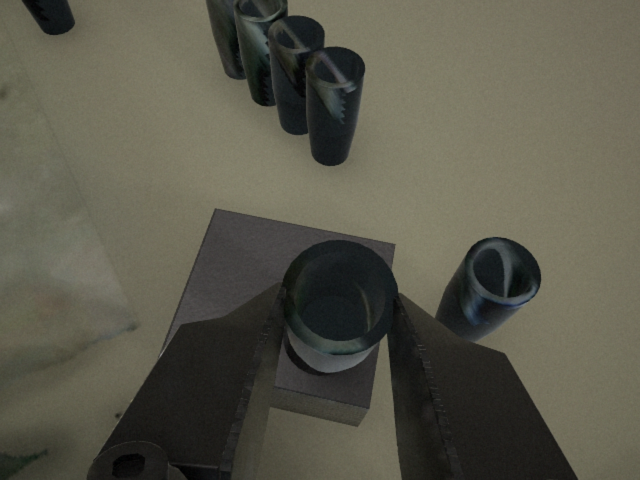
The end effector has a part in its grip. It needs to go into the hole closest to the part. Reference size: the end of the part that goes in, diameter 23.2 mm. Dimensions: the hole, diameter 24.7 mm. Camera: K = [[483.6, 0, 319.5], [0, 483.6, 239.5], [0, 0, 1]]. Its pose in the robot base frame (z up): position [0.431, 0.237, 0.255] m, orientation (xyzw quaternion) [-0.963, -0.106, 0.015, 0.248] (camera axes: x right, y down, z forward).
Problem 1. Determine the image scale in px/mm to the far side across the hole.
3.1
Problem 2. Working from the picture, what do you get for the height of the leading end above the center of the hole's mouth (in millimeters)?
8.0 mm
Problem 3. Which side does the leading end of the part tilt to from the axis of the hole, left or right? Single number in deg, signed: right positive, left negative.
-1.0
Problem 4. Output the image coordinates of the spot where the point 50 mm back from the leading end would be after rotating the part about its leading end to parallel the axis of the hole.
(337, 269)
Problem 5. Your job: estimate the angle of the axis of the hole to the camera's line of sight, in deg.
17.5°
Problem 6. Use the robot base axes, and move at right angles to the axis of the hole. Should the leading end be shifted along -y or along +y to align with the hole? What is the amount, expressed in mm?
+y, 3.3 mm
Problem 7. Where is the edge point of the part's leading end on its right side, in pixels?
(360, 344)
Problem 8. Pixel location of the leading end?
(328, 340)
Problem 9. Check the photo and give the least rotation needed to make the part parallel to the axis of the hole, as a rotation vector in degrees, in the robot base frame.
[-7, -2, 0]
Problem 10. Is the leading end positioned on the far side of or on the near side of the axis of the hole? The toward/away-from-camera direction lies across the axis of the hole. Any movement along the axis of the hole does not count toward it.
near side
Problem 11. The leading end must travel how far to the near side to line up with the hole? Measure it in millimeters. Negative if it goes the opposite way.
-3.5
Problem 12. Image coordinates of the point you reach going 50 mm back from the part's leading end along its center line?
(339, 297)
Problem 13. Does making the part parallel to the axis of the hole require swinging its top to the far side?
yes
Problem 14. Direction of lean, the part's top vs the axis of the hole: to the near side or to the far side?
near side
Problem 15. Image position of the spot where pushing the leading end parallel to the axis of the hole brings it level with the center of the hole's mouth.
(327, 348)
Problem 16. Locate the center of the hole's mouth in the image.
(322, 336)
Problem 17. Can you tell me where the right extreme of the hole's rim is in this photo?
(361, 340)
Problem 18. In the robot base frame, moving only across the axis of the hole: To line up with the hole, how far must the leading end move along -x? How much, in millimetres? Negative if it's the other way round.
2.4
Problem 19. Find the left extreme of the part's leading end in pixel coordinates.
(297, 336)
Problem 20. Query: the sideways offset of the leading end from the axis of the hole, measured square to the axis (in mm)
4.1 mm
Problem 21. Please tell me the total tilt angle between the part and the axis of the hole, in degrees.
7.2°
